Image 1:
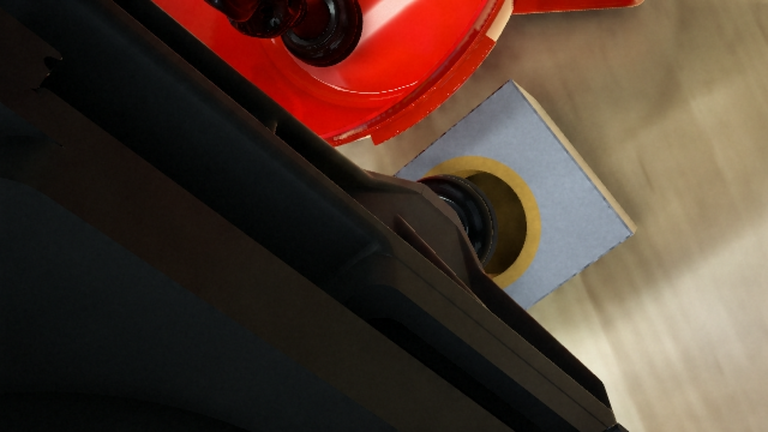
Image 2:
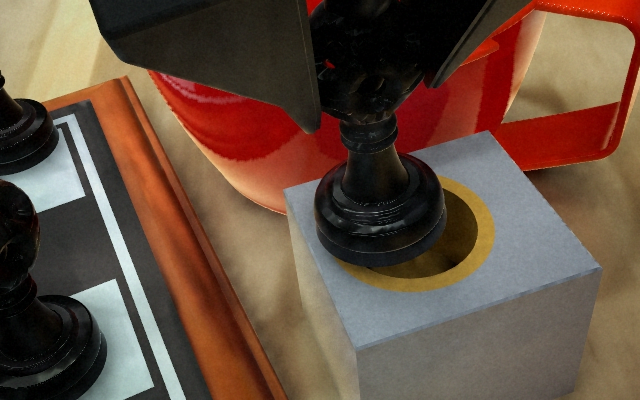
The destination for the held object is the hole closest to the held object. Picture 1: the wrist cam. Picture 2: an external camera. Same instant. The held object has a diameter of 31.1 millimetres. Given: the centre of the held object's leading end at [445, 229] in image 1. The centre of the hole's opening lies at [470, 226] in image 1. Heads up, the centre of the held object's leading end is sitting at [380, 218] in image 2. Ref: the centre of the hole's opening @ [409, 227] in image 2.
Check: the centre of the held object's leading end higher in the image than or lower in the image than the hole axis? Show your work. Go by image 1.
Leading end at [445, 229], hole at [470, 226]
Gap along the axis ≈ 2.1 mm
Pushed straight in, it lands at [447, 229]
Its miss has a component of 3.3 px toward the bottom of the picture
Scale that way ≈ 3.52 px/mm
Offset = 3.3 / 3.52 = 0.9 mm
So: lower
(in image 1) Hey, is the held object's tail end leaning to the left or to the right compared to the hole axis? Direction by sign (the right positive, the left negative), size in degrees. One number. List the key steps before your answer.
Leading end at [445, 229]
10 mm back along its center line: [433, 231]
If it were straight, that would be at [435, 230]
The difference has a component of 2.3 px to the left
At about 3.56 px/mm, that's 2.3 / 3.56 = 0.6 mm
Its tail end leans asin(0.6 / 10) = 3° that way, so its leading end points to the right
So: -3
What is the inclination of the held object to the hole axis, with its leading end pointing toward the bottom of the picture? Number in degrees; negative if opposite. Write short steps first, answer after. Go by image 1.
Leading end at [445, 229]
10 mm back along its center line: [433, 231]
If it were straight, that would be at [435, 230]
The difference has a component of 0.9 px toward the bottom of the picture
At about 3.69 px/mm, that's 0.9 / 3.69 = 0.2 mm
Its tail end leans asin(0.2 / 10) = 1° that way, so its leading end points toward the top of the picture
So: -1
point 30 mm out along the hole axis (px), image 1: [442, 230]
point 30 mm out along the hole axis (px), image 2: [407, 127]
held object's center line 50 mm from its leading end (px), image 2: [353, 37]
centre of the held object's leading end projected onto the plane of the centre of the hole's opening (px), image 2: [381, 225]
